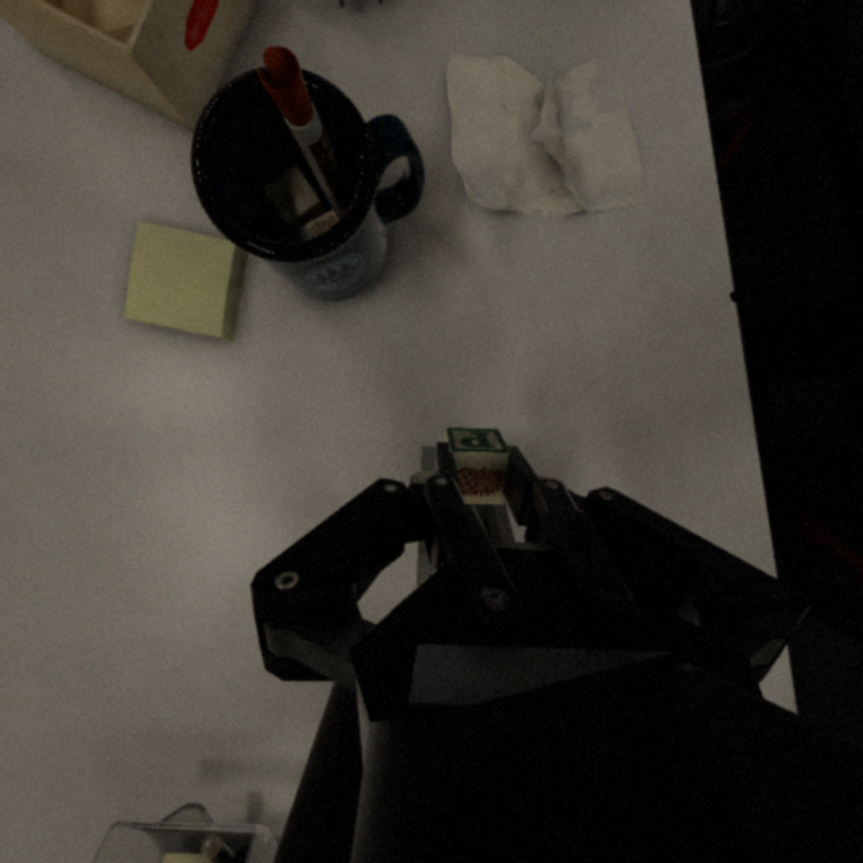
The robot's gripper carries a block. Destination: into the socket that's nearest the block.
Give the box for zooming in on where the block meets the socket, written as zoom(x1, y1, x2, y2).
zoom(410, 410, 560, 560)
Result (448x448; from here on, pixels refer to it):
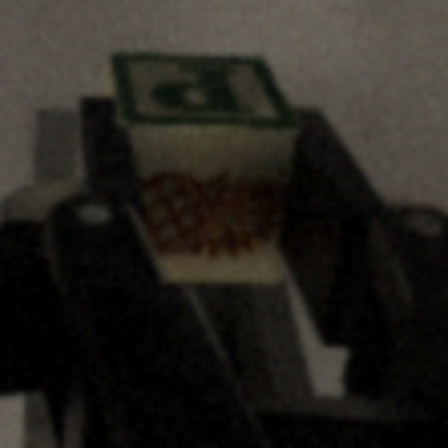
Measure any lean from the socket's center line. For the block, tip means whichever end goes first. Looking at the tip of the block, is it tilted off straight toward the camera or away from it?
Toward
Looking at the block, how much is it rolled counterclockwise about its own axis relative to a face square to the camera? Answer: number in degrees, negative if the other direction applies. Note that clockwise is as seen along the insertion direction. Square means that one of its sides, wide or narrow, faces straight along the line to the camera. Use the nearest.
11
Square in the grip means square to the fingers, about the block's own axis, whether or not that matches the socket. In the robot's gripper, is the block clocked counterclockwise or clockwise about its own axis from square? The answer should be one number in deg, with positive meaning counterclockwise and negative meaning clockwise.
0
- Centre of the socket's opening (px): [172, 325]
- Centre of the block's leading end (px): [182, 236]
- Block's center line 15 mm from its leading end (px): [190, 162]
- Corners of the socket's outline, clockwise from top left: [82, 262], [246, 267], [276, 397], [86, 391]
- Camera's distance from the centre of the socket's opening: 20.1 cm
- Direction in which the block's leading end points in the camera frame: [-0.05, 0.92, 0.39]
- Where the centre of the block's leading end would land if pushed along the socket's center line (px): [170, 321]
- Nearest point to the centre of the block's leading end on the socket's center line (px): [184, 239]
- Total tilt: 8°
